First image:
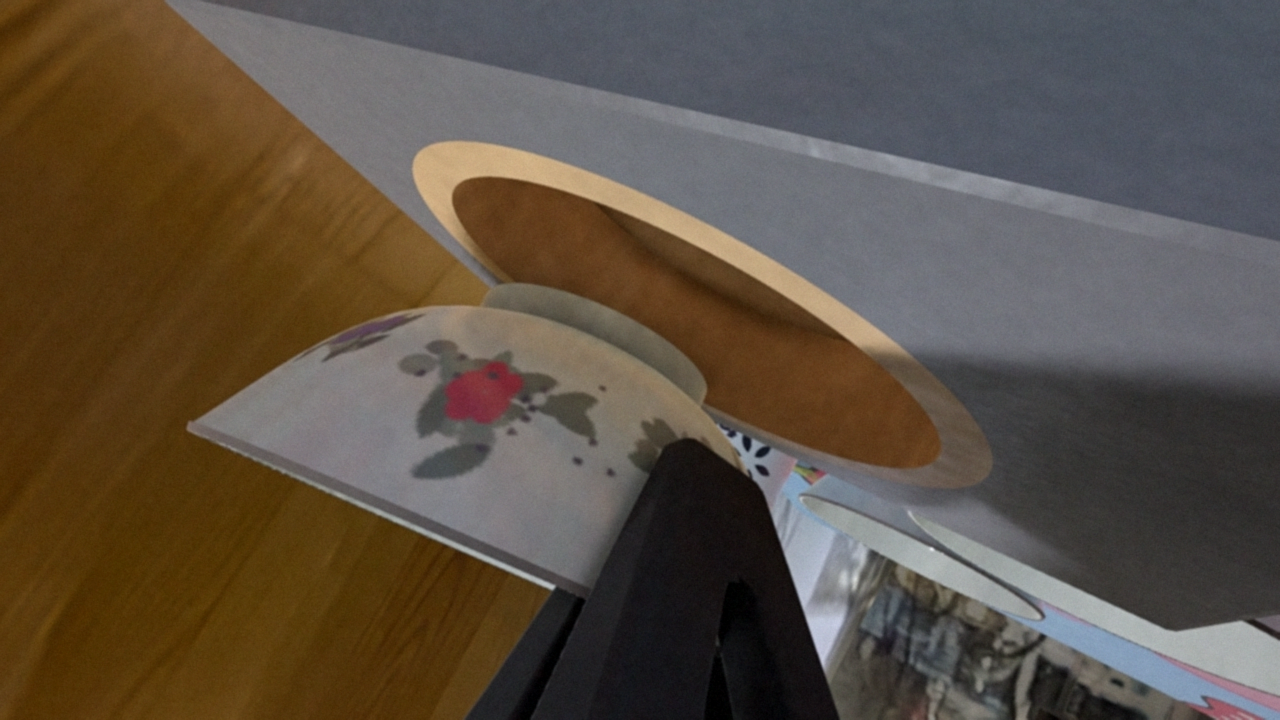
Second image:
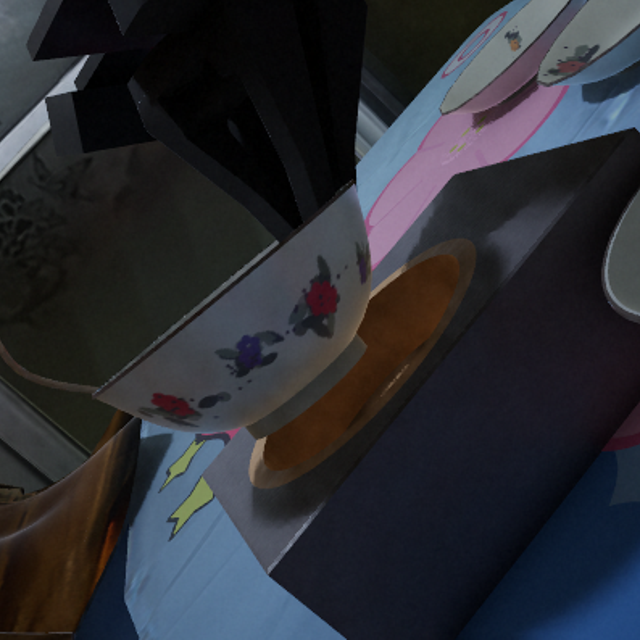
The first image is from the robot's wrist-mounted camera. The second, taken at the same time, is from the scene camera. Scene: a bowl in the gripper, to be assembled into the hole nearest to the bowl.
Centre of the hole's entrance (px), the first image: (681, 341)
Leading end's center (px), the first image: (594, 350)
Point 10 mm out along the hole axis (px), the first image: (649, 398)
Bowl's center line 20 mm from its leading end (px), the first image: (544, 459)
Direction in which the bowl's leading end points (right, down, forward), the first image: [0.37, -0.87, 0.33]
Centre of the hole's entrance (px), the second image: (357, 359)
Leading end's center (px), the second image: (310, 391)
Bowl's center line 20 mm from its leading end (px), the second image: (263, 335)
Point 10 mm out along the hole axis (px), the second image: (331, 336)
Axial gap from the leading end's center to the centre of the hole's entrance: 6 mm
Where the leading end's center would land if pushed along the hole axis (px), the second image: (325, 404)
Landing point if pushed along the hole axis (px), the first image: (611, 321)
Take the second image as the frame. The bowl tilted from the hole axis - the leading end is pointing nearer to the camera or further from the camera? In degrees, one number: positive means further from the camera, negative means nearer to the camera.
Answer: -6
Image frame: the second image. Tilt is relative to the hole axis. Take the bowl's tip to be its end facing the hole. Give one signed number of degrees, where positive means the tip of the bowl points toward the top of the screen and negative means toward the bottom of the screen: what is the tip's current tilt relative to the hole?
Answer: -9
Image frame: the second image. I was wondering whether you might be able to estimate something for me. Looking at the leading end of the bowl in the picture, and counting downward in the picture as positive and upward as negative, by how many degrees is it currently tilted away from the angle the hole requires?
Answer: +9°
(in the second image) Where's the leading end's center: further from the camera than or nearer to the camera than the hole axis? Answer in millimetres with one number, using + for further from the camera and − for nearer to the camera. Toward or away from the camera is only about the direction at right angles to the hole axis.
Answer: -6
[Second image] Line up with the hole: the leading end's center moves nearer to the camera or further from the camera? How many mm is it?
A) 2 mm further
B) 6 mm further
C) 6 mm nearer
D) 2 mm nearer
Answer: B
